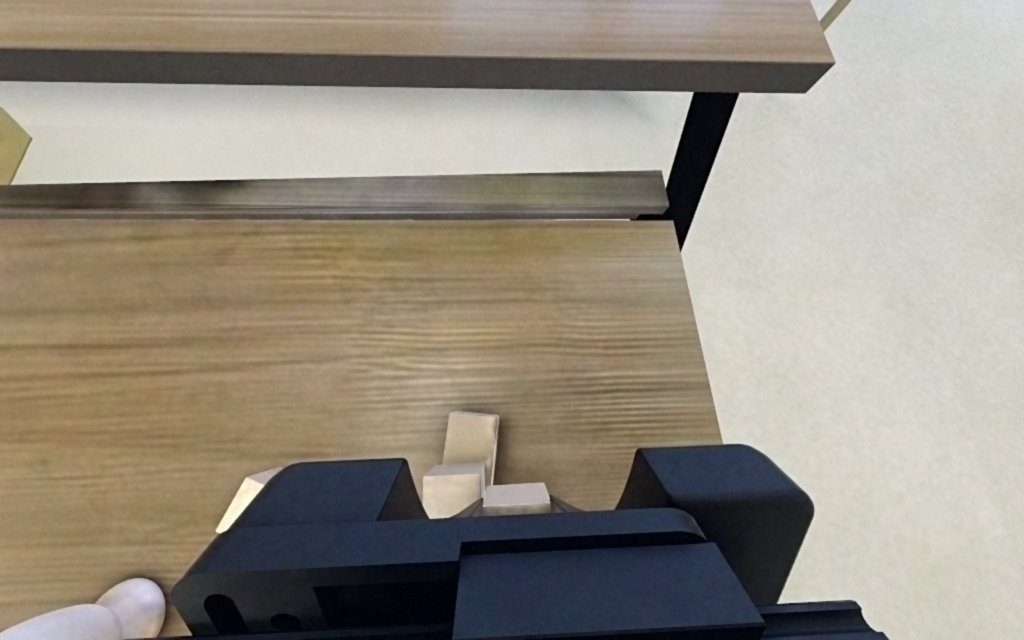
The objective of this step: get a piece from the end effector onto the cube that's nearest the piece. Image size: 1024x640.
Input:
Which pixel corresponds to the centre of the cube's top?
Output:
(452, 507)

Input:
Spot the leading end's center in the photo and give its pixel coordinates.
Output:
(516, 516)

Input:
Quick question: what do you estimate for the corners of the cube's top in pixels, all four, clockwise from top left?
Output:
(422, 476), (481, 472), (482, 539), (421, 543)

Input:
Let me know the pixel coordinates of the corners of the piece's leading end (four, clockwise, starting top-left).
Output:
(485, 485), (544, 482), (548, 549), (487, 552)

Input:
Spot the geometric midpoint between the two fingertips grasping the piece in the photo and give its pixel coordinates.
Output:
(513, 504)

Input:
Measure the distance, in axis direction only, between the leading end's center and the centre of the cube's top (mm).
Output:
1.6

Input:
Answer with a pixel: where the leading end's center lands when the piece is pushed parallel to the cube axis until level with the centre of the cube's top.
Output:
(516, 515)
